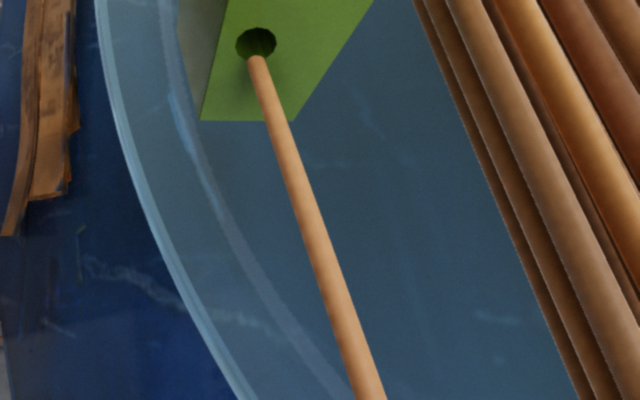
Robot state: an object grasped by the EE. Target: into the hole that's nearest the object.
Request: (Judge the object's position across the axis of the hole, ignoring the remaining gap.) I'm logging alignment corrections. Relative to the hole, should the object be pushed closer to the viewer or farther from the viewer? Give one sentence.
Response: It should be pushed closer to the viewer.

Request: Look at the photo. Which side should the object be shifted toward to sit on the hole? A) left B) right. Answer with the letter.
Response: B

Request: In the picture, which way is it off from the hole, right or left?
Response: left

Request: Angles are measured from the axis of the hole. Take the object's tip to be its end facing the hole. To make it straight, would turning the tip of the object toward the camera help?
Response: No

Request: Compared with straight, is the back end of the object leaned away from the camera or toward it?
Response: Away from the camera

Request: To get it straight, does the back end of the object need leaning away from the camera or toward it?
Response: Toward the camera
